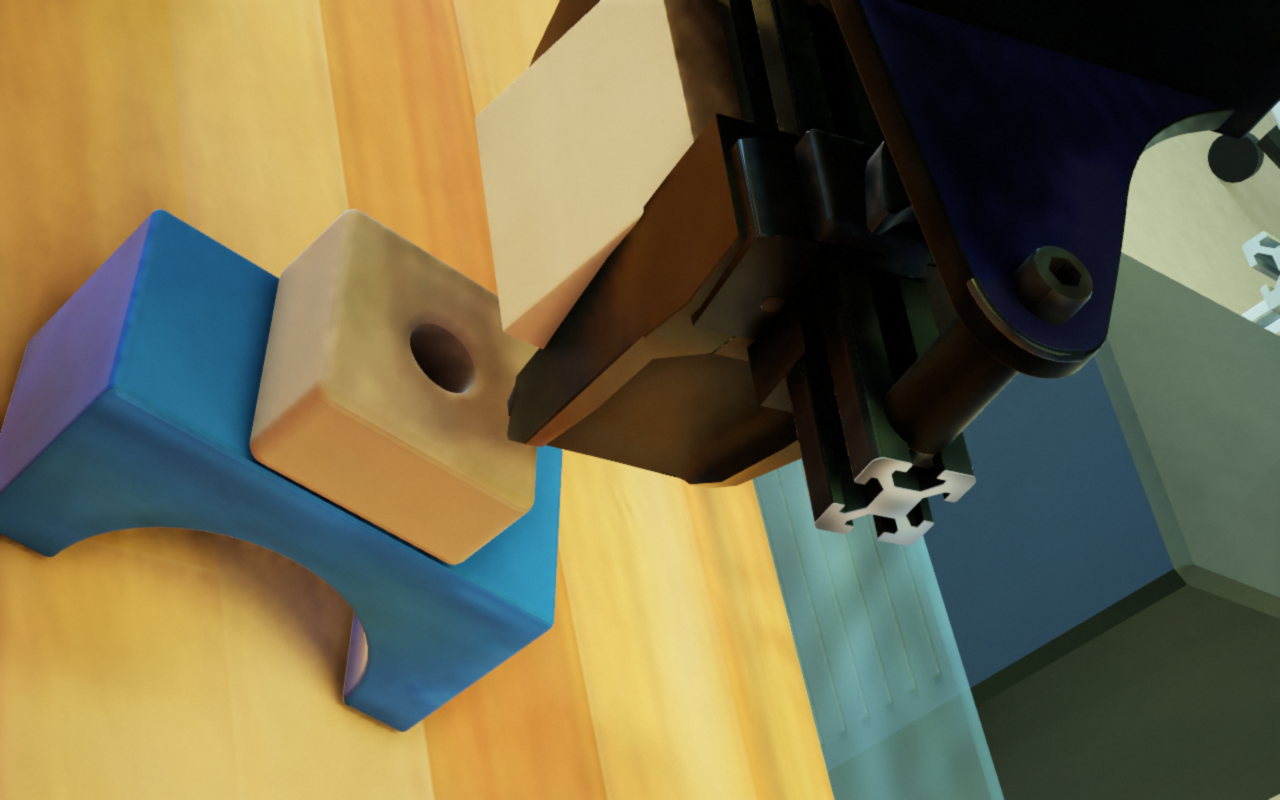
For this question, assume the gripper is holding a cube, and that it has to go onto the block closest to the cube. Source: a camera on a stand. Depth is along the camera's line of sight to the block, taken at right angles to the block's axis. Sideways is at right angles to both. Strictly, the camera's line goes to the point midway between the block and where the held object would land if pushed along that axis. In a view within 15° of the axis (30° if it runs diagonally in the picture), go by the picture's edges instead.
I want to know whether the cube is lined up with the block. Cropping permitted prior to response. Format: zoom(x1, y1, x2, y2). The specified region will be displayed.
zoom(140, 0, 860, 720)
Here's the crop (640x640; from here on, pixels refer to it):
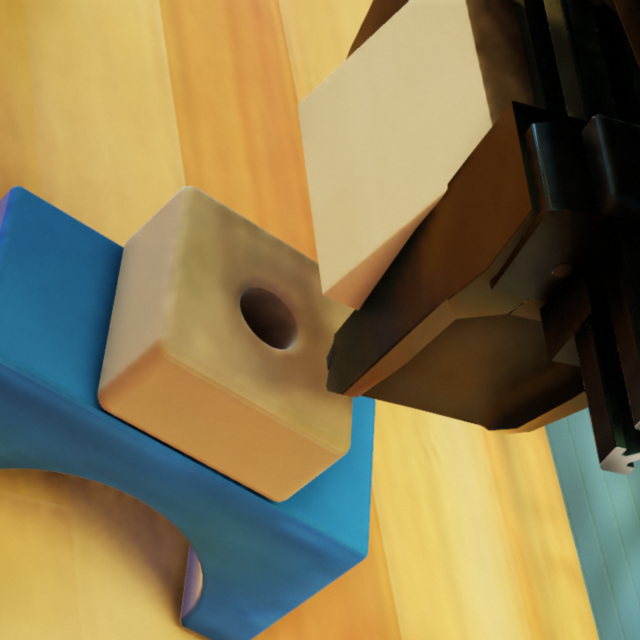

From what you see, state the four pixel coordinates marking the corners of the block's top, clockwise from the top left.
(185, 175), (363, 286), (354, 457), (159, 346)

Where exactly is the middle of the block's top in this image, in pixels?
(269, 314)

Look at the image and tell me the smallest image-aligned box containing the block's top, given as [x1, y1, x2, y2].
[159, 175, 363, 457]

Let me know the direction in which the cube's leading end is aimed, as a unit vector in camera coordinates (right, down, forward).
[-0.67, 0.51, 0.54]

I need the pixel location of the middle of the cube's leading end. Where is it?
(400, 239)

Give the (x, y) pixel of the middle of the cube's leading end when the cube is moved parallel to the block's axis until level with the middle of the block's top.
(296, 327)

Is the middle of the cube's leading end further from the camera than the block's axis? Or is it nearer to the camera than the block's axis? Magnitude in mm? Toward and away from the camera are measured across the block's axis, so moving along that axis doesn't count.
Further, 3 mm

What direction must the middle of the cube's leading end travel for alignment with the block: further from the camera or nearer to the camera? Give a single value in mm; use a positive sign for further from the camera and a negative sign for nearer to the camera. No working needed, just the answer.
-3

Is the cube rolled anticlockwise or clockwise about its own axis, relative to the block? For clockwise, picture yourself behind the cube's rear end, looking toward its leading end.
Anticlockwise

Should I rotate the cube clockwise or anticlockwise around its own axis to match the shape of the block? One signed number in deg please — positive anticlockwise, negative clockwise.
-11

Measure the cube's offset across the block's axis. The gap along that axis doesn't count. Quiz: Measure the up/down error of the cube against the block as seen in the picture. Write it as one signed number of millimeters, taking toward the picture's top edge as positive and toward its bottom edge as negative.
-3 mm

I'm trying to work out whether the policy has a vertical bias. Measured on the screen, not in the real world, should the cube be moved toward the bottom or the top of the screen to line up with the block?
Top
